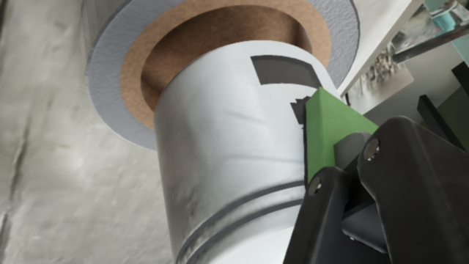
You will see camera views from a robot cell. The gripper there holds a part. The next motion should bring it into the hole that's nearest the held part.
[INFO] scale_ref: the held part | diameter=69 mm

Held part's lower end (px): (245, 116)
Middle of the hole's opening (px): (228, 74)
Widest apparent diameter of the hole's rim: 176 px
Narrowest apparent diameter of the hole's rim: 117 px
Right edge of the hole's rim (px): (311, 47)
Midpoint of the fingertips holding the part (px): (273, 181)
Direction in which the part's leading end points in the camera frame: [-0.20, -0.70, 0.69]
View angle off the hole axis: 49°
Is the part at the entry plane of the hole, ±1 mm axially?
No
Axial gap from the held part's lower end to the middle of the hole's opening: 21.8 mm
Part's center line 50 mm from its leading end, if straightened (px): (283, 234)
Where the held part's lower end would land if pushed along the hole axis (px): (231, 74)
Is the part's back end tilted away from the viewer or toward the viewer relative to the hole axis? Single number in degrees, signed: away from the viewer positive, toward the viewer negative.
-8
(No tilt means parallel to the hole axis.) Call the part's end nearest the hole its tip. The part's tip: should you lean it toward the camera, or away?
toward
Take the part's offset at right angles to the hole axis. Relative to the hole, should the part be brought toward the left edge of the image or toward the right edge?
It should be brought toward the left edge.
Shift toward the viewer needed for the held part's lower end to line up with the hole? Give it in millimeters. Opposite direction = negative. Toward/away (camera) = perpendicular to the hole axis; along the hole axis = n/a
0.5
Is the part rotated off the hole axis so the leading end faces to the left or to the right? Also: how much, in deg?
0°
